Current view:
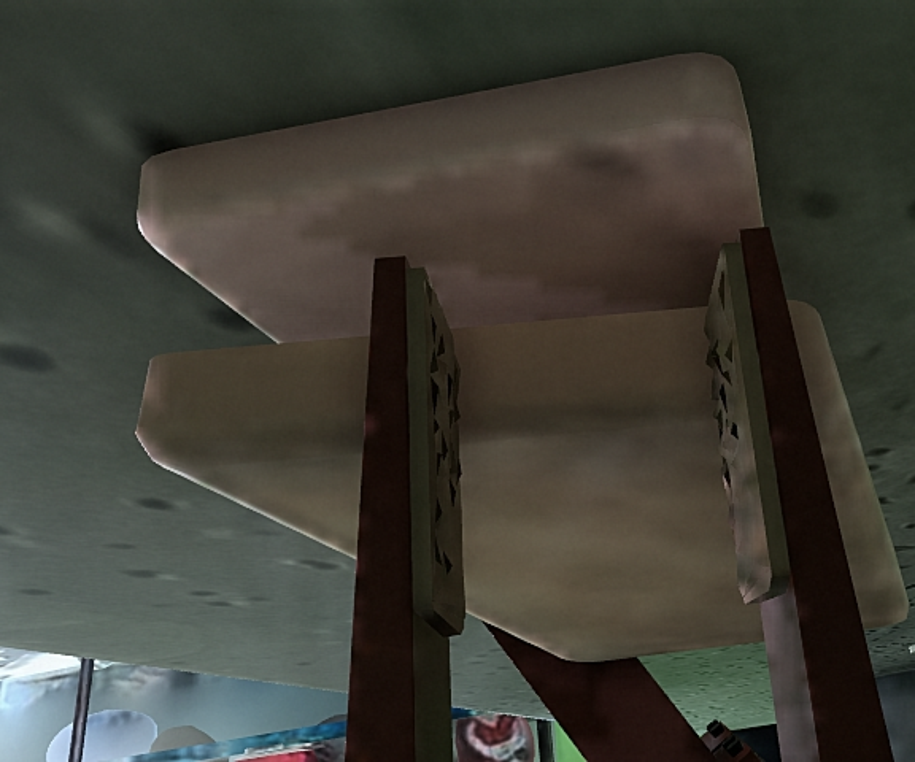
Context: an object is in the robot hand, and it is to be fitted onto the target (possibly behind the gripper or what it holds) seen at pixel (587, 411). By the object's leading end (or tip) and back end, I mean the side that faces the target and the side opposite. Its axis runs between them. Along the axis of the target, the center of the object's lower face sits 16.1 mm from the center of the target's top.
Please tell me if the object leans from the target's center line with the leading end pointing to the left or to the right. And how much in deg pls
Right, 1°
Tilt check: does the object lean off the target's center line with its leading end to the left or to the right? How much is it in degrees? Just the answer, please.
Right, 1°
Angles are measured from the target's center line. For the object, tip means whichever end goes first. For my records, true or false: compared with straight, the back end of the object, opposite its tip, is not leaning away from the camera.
True
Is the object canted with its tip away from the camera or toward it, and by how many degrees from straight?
Tip away from the camera, 8°
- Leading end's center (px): (619, 487)
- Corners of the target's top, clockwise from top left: (126, 234), (743, 81), (800, 493), (526, 543)
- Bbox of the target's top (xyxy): [126, 81, 800, 543]
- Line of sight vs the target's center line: 67°
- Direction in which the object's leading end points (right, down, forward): [-0.09, -0.84, 0.53]
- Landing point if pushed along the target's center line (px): (609, 408)
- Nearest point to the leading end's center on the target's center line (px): (597, 491)
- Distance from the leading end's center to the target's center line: 4.3 mm
